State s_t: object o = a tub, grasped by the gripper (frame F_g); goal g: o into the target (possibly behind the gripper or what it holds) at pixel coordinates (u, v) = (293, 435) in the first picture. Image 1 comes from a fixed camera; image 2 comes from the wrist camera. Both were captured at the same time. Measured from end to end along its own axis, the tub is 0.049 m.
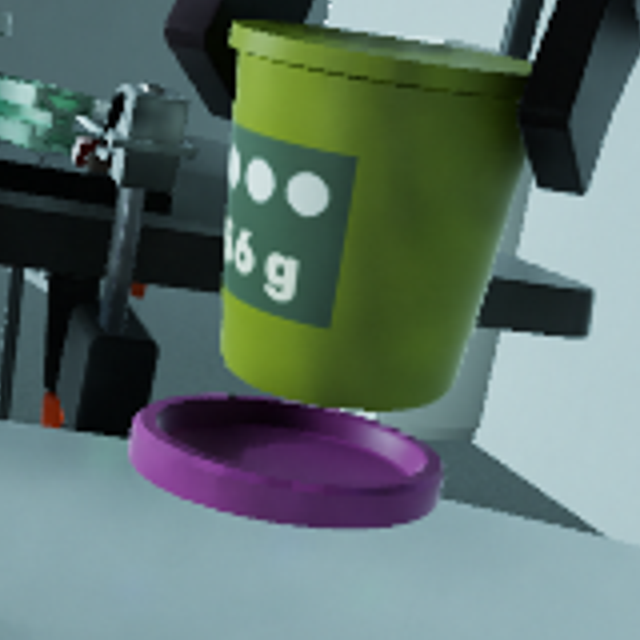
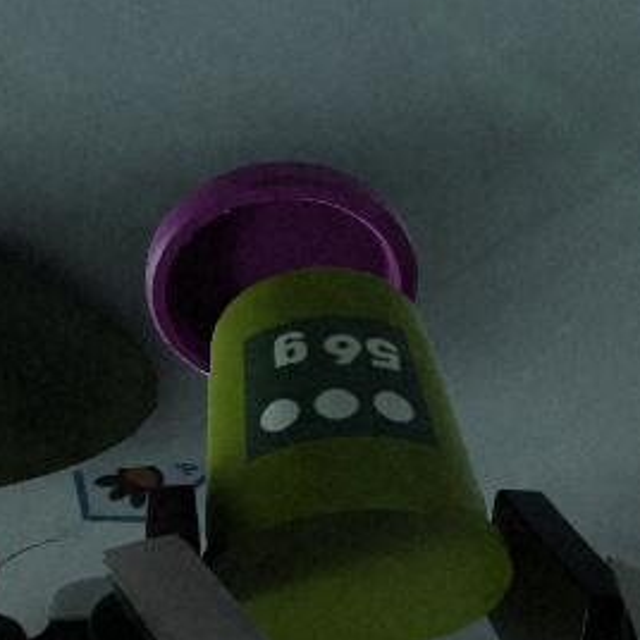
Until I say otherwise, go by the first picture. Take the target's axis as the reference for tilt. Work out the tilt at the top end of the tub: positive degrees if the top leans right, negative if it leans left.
-2°
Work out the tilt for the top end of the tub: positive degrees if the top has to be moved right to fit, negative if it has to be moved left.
+2°
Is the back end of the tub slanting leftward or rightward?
It slants leftward.
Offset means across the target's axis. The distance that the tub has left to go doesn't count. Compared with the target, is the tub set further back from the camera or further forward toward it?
Further forward
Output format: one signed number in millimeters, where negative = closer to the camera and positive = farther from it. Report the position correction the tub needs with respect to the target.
1.2
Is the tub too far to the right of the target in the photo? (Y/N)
Y
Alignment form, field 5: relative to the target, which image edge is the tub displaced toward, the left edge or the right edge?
Right edge
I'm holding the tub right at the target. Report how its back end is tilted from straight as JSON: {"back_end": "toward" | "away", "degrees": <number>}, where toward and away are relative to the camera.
{"back_end": "toward", "degrees": 7}
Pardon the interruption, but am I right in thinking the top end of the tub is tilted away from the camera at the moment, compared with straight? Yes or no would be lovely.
No
